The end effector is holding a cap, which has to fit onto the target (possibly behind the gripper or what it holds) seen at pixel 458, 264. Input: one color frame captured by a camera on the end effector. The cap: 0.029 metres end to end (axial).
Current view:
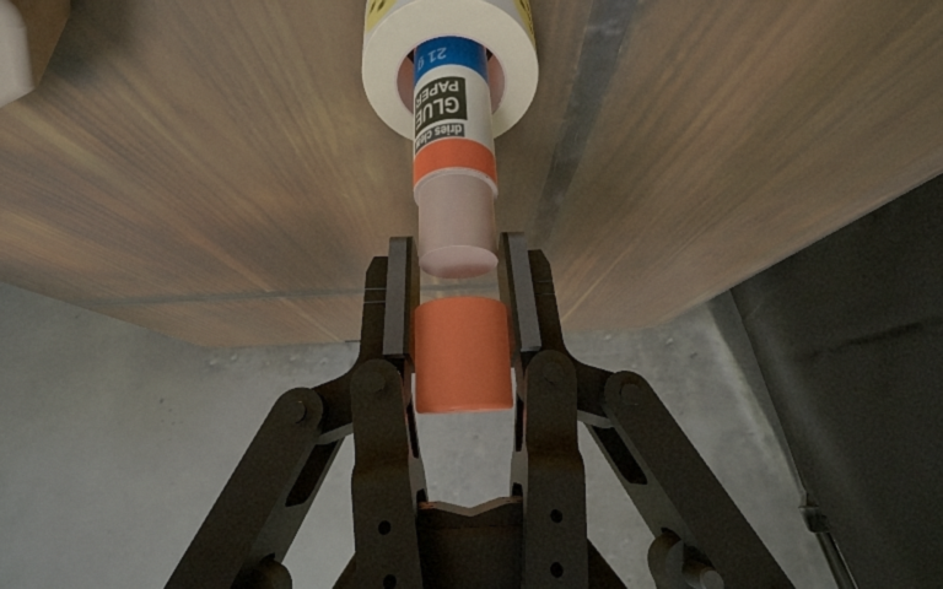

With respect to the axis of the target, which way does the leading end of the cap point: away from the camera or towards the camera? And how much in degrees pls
1° towards
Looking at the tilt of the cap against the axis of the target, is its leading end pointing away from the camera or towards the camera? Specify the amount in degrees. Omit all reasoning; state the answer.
1° towards
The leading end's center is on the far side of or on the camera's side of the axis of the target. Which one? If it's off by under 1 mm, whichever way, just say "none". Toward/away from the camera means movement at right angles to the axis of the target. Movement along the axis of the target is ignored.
far side
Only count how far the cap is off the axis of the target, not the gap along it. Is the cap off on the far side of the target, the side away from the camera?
Yes
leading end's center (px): x=460, y=310
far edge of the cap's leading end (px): x=461, y=322
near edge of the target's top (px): x=457, y=246
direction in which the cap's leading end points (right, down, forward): [-0.05, -0.94, 0.32]
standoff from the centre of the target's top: 14 mm
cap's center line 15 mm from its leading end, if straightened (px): x=462, y=361
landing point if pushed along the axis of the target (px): x=458, y=268
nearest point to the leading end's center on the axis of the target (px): x=460, y=307
